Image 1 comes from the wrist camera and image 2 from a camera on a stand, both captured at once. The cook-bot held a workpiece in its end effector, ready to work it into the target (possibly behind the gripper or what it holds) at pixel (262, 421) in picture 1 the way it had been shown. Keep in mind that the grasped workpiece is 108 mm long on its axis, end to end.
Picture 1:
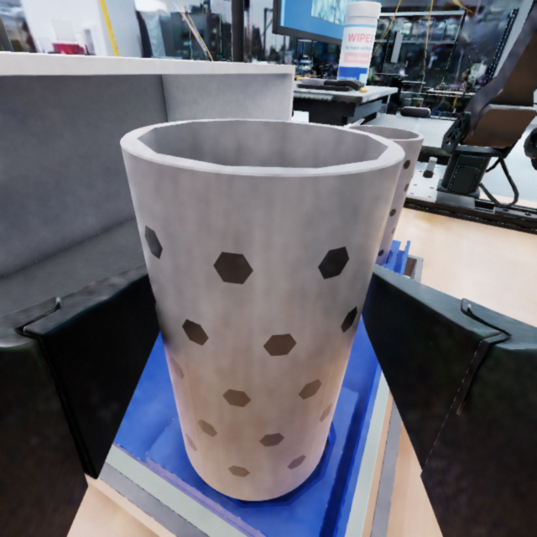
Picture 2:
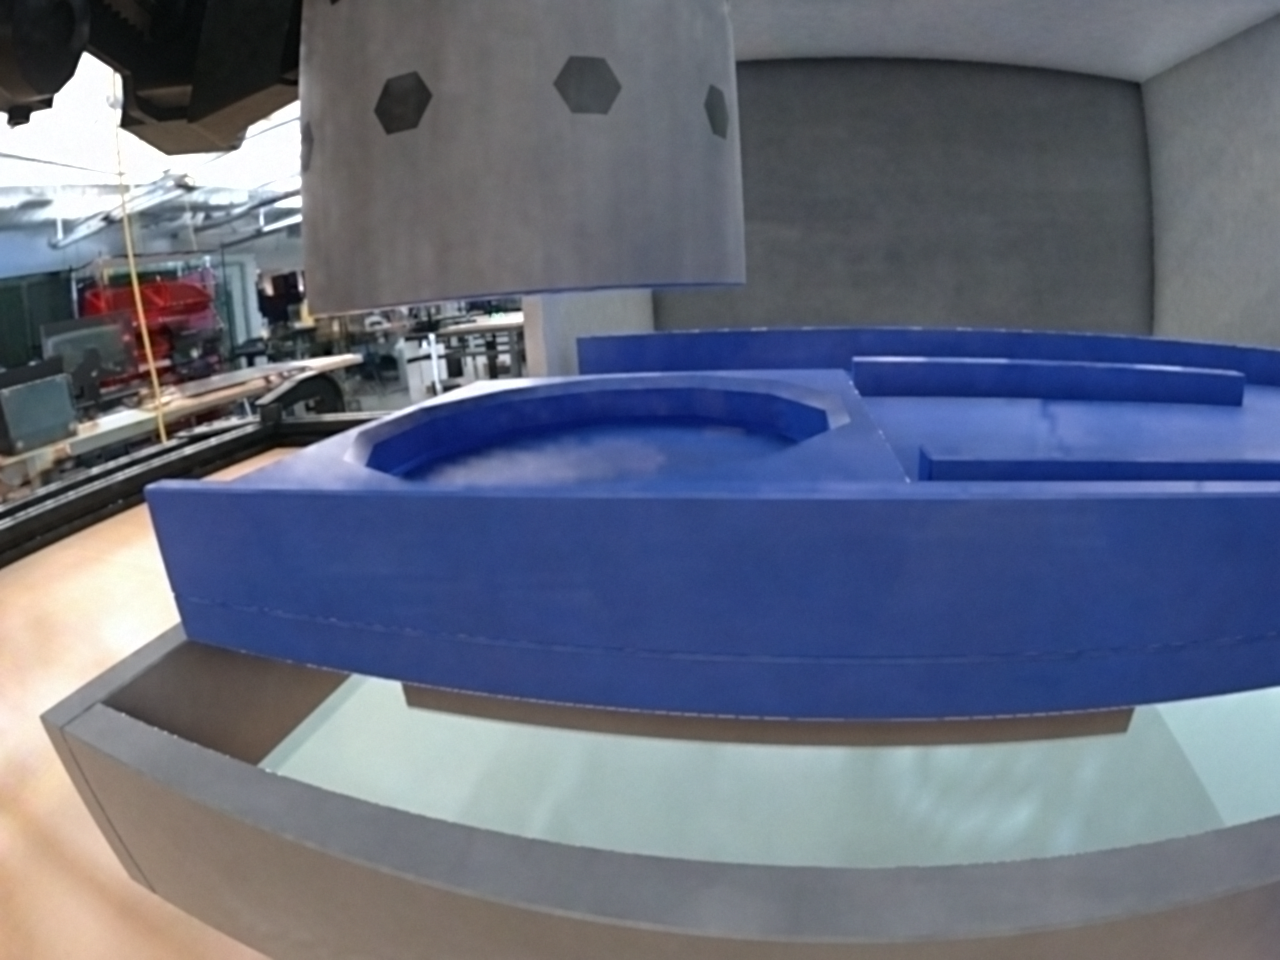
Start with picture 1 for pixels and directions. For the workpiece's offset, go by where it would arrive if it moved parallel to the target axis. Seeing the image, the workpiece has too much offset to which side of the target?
The left
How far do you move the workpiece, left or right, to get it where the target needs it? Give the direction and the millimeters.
2.8 mm right
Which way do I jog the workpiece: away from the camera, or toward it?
away
